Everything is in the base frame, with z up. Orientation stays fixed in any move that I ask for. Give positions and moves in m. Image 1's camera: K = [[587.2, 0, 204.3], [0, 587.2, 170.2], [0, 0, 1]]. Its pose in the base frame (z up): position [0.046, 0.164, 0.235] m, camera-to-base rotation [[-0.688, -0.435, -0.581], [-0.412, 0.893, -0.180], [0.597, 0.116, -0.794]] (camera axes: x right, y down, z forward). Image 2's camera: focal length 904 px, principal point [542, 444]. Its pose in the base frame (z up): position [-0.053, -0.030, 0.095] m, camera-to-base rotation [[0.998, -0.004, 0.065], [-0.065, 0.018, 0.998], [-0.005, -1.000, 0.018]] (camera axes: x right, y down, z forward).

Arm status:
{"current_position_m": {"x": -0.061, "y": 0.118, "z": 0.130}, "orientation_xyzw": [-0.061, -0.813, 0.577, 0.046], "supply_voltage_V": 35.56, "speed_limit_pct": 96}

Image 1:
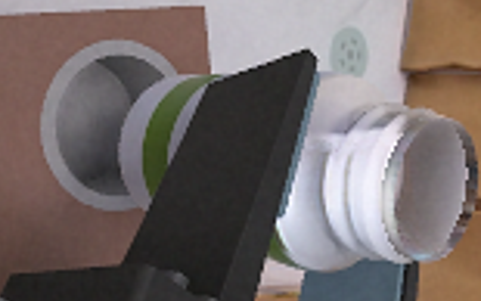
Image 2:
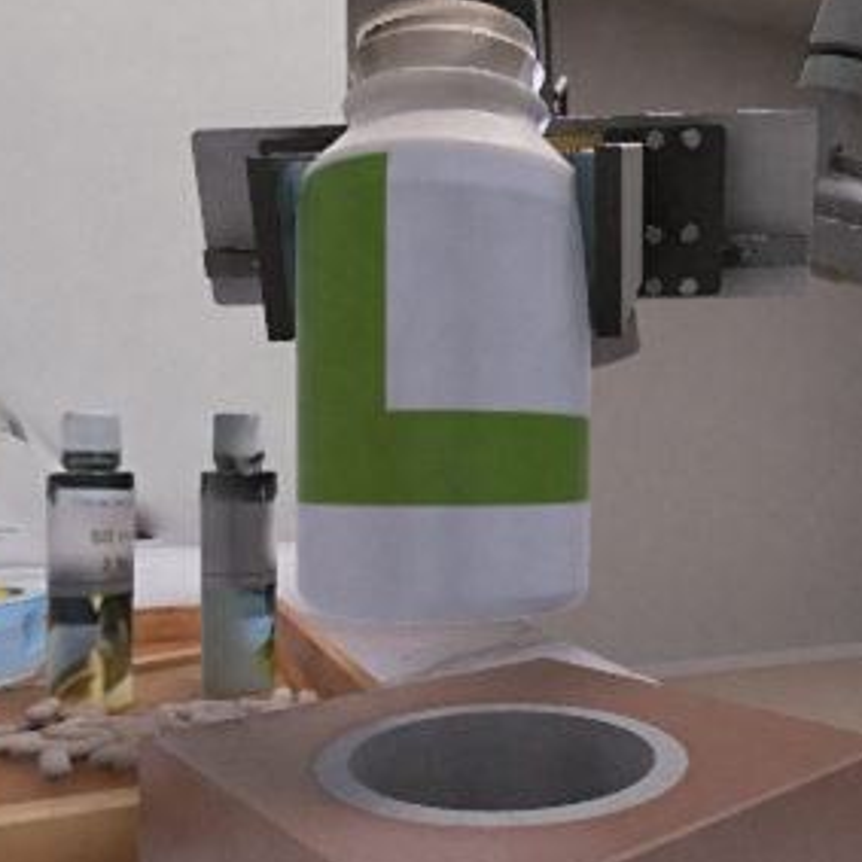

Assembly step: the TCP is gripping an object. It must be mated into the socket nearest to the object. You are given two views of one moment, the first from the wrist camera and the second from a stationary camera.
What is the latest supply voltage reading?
35.56 V
